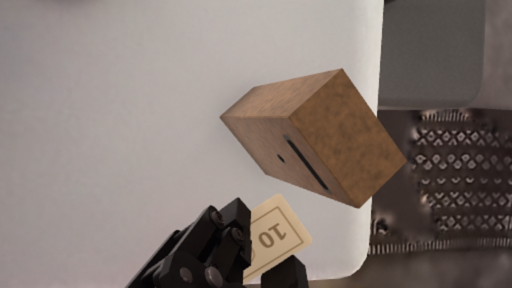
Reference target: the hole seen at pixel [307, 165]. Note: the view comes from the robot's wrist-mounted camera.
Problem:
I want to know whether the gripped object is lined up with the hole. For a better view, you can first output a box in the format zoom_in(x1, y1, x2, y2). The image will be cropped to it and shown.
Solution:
zoom_in(210, 98, 400, 288)
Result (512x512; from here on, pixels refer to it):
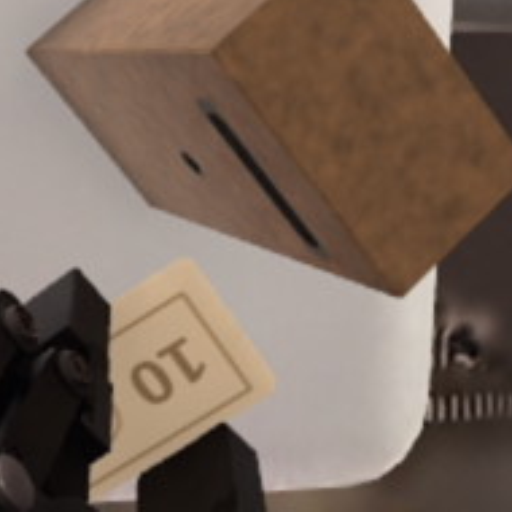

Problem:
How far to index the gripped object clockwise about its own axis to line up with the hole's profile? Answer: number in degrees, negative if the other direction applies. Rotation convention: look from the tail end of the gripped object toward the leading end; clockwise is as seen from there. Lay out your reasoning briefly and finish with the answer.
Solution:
Across its leading end, its midline runs from (189, 256) to (279, 383)
Matched to the hole, that would run from (189, 255) to (279, 385)
So it's rolled about 2° clockwise
So: -2

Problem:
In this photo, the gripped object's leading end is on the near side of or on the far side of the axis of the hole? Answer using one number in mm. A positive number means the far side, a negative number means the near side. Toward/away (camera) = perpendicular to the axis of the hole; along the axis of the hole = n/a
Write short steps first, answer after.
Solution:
Leading end at (235, 321), hole at (263, 181)
Gap along the axis ≈ 16.2 mm
Pushed straight in, it lands at (311, 248)
Its miss has a component of 12.5 px to the far side
Scale that way ≈ 1.66 px/mm
Offset = 12.5 / 1.66 = 7.5 mm
So: +7.5

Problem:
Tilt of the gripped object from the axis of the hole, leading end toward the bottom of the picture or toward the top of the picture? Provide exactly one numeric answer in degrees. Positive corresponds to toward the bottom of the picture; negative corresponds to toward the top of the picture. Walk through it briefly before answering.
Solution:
Leading end at (235, 321)
20 mm back along its center line: (123, 390)
If it were straight, that would be at (137, 415)
The difference has a component of 26.8 px toward the top of the picture
At about 6.82 px/mm, that's 26.8 / 6.82 = 3.9 mm
Its tail end leans asin(3.9 / 20) = 11° that way, so its leading end points toward the bottom of the picture
So: +11

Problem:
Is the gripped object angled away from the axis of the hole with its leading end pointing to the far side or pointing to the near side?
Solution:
Near side
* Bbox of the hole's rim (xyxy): [208, 112, 318, 247]
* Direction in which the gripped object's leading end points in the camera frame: [0.83, -0.54, -0.11]
